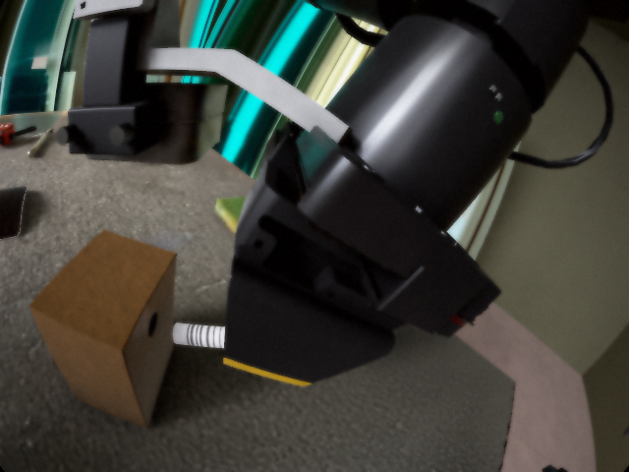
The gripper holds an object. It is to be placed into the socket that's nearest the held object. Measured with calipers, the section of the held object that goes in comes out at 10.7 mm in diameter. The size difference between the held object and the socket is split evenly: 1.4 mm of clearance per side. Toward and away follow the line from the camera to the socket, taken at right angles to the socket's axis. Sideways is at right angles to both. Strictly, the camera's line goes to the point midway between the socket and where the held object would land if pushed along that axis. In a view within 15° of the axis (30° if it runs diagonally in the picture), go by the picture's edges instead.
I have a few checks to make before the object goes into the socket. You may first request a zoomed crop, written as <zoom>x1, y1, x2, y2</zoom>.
<zoom>110, 280, 230, 400</zoom>
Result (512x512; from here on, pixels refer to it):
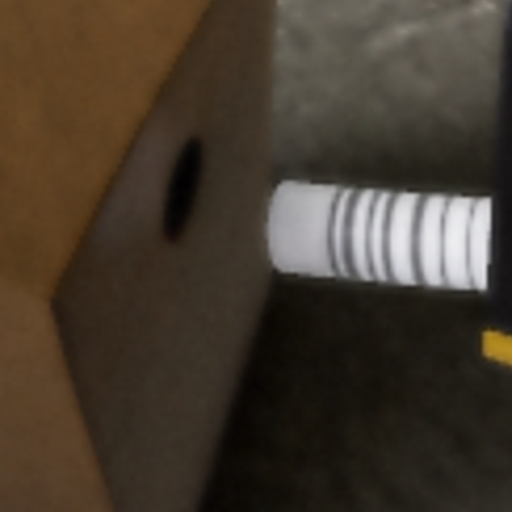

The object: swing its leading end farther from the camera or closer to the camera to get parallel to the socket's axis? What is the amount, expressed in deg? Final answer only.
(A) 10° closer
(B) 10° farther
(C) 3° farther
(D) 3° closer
A

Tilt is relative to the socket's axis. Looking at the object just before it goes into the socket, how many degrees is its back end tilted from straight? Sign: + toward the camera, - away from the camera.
+10°

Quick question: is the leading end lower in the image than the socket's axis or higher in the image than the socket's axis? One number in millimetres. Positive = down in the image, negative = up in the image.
1

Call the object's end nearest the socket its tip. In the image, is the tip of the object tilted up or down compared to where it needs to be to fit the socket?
down

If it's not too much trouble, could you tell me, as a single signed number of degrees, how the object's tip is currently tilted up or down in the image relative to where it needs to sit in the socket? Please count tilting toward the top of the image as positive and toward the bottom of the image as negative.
-10°
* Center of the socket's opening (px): (183, 190)
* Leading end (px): (283, 226)
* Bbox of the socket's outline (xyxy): [163, 135, 201, 244]
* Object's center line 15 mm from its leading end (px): (403, 238)
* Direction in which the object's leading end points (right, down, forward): [-0.99, -0.04, -0.15]

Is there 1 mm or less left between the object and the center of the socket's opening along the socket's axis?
No
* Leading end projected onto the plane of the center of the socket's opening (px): (183, 194)
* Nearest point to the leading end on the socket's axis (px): (283, 221)
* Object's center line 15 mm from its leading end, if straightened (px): (403, 260)
